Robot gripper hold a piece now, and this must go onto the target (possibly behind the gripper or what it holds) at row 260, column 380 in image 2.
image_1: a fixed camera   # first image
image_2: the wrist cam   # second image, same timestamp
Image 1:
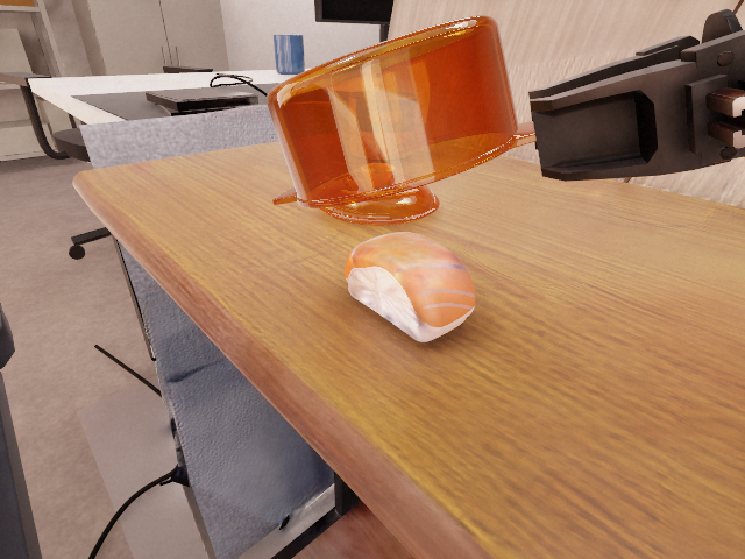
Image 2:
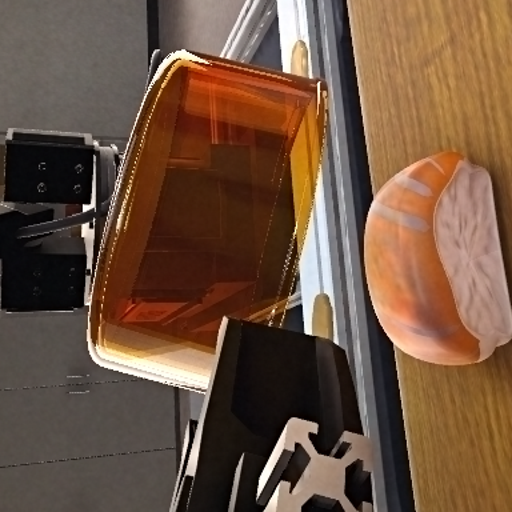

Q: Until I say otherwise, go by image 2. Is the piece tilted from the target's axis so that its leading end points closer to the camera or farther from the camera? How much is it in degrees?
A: 13° closer
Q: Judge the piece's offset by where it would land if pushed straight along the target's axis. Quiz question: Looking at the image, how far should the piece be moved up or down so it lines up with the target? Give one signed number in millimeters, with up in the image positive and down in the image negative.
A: -6.1 mm
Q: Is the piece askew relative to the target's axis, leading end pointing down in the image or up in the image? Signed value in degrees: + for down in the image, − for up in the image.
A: 14
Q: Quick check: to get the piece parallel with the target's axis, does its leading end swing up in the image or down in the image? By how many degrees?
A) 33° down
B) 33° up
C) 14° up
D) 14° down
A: C
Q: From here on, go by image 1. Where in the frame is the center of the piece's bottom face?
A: (404, 166)
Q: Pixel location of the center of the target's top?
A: (409, 242)
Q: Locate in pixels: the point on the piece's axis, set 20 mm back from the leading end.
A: (390, 112)
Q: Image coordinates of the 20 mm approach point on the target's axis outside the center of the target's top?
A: (412, 194)
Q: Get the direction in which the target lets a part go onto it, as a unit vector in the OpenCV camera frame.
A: [-0.01, 0.87, 0.50]
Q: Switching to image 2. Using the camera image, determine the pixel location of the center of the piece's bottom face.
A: (280, 238)
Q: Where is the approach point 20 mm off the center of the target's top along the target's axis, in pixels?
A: (312, 261)
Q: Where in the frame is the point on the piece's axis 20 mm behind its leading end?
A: (206, 220)
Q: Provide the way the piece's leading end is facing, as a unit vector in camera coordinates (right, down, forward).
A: [0.97, 0.25, 0.09]
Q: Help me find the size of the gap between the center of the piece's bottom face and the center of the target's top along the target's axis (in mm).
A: 29.0
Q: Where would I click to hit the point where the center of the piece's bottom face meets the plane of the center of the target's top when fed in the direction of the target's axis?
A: (379, 238)
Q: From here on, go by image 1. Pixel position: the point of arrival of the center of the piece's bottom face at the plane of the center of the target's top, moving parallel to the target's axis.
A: (401, 237)
